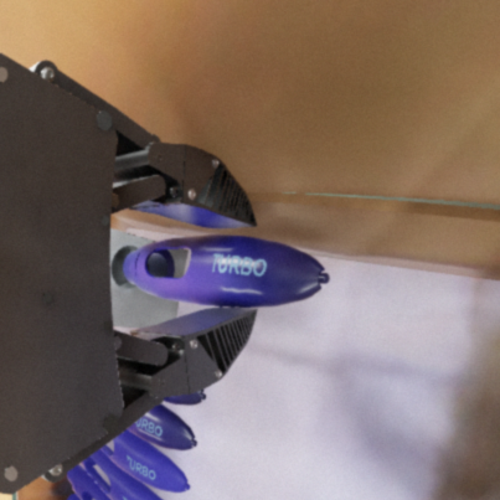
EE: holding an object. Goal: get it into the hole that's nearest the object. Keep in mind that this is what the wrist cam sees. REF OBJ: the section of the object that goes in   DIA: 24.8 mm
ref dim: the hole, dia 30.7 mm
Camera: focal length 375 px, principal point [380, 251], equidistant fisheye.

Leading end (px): [136, 267]
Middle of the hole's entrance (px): [129, 267]
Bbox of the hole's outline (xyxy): [111, 245, 146, 289]
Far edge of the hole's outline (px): [145, 271]
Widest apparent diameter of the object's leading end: 34 px
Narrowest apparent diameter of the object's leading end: 28 px
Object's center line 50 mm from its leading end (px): [172, 269]
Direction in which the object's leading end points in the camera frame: [-0.90, 0.01, 0.43]
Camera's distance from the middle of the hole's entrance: 28.5 cm
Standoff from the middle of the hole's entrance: 2 mm
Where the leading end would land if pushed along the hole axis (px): [135, 267]
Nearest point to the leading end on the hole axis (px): [130, 267]
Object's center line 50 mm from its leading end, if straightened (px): [177, 278]

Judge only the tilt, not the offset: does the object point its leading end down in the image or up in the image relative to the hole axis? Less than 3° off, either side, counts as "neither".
Down

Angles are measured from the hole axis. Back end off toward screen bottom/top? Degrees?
Toward screen top, 5°

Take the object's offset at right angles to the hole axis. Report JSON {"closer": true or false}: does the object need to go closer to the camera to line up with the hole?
{"closer": true}

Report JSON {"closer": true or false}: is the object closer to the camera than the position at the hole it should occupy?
{"closer": false}

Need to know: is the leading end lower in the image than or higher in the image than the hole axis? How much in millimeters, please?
Higher, 1 mm

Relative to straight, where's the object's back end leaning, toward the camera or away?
It's leaning toward the camera.

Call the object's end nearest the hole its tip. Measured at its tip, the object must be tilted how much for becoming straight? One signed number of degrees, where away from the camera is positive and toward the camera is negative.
-6°
